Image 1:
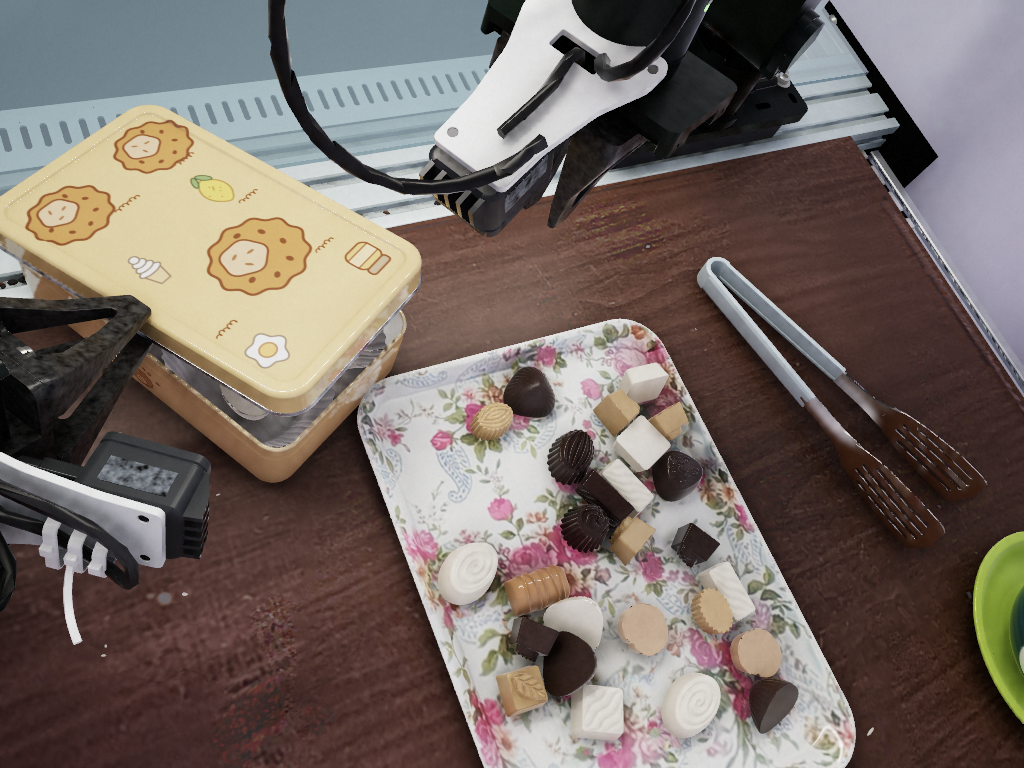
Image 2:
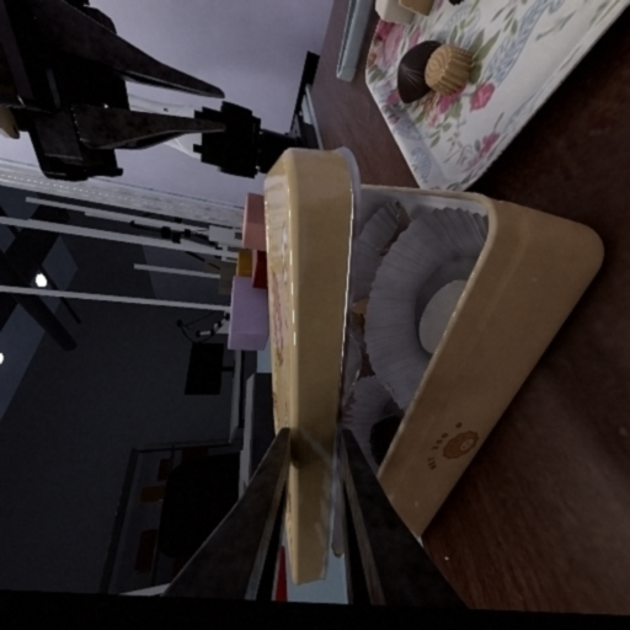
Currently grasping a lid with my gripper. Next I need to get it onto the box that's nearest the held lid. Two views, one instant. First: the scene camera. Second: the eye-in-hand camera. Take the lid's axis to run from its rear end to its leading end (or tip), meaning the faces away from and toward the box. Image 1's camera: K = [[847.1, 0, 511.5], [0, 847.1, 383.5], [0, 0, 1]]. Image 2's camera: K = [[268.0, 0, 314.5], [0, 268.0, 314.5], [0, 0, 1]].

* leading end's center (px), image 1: [215, 256]
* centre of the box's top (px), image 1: [217, 280]
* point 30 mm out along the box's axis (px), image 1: [216, 249]
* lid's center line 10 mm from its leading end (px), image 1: [212, 243]
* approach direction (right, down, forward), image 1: [-0.28, 0.43, 0.86]
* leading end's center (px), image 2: [307, 363]
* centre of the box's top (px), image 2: [343, 362]
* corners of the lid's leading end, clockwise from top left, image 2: [291, 175], [369, 134], [327, 594], [292, 417]
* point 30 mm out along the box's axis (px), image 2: [293, 361]
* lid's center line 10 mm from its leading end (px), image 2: [289, 365]
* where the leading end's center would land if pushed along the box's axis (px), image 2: [342, 364]
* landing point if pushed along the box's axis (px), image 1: [215, 278]
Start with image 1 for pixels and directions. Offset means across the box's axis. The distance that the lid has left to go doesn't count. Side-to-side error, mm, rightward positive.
-1.0 mm
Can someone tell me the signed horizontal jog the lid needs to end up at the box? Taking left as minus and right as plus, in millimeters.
+1.0 mm
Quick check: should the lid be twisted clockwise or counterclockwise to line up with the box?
clockwise
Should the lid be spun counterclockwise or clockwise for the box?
Clockwise
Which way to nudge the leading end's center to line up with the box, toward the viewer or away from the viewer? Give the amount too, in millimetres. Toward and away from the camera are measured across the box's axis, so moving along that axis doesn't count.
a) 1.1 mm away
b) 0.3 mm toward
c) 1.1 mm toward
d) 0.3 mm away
c
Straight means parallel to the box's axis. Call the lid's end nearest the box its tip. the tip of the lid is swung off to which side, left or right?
right
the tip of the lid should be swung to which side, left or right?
left
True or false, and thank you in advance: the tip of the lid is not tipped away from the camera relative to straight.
True
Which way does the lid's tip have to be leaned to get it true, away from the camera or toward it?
Away
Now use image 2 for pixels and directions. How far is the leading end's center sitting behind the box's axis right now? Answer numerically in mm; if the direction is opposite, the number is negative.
0.9
